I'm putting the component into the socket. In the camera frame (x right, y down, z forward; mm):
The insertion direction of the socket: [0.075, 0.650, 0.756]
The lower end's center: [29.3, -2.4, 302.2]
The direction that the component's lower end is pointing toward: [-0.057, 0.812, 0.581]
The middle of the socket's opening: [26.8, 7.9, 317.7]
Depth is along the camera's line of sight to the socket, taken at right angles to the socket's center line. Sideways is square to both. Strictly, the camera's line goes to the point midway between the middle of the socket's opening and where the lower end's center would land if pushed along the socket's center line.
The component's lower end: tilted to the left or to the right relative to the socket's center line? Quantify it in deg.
7° left
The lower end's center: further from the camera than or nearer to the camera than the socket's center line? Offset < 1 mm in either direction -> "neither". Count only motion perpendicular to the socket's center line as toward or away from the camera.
nearer
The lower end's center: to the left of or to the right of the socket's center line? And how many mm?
4 mm right
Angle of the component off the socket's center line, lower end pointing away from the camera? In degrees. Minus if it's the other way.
-14
